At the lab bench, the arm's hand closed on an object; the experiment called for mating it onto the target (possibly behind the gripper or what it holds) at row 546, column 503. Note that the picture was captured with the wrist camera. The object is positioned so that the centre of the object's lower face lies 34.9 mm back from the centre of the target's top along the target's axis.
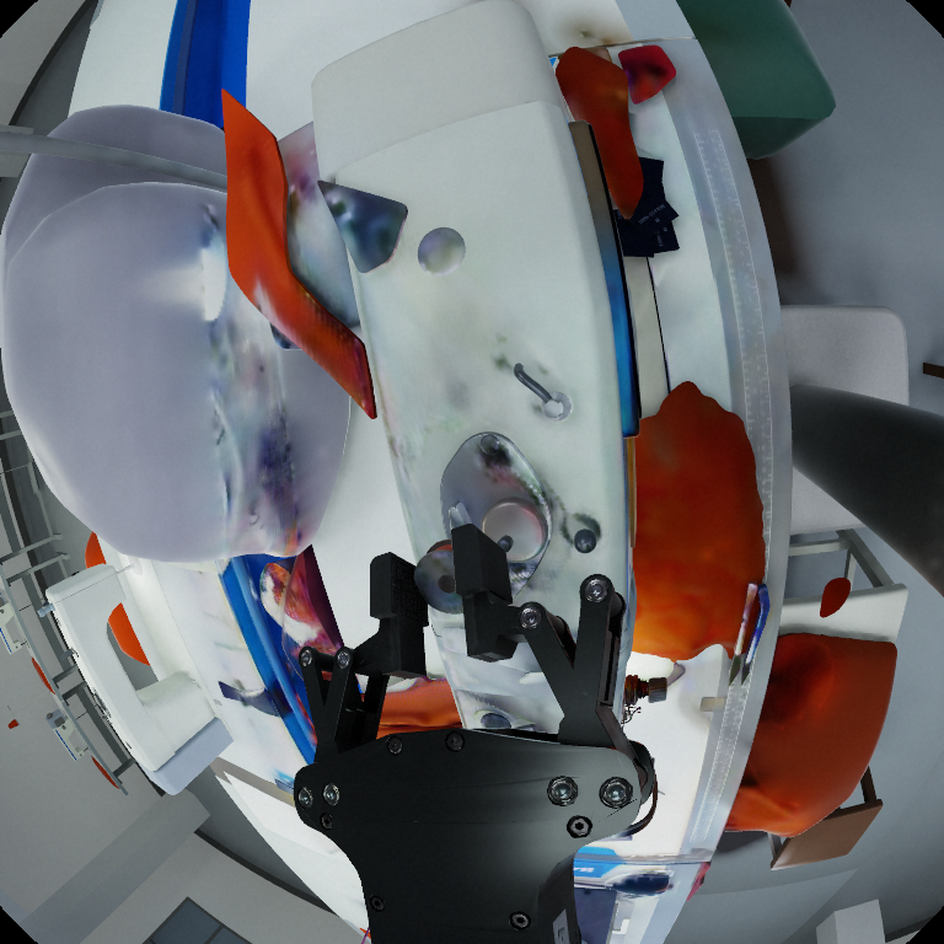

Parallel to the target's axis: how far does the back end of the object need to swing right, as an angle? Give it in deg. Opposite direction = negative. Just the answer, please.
-4
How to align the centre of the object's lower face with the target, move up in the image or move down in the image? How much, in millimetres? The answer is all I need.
Down, 7.0 mm
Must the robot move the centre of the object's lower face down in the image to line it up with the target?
Yes
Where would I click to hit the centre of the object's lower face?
(457, 569)
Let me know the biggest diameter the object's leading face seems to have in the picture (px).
69 px
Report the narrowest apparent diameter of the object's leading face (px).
57 px
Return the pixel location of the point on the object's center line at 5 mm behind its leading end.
(452, 578)
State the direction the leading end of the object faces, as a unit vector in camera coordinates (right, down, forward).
[0.25, -0.28, 0.93]
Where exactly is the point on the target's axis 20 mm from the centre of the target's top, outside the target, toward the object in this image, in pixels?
(487, 570)
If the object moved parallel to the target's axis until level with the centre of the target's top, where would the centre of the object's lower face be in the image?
(490, 527)
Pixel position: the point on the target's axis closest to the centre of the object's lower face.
(473, 592)
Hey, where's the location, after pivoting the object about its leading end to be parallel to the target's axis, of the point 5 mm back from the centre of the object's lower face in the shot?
(451, 577)
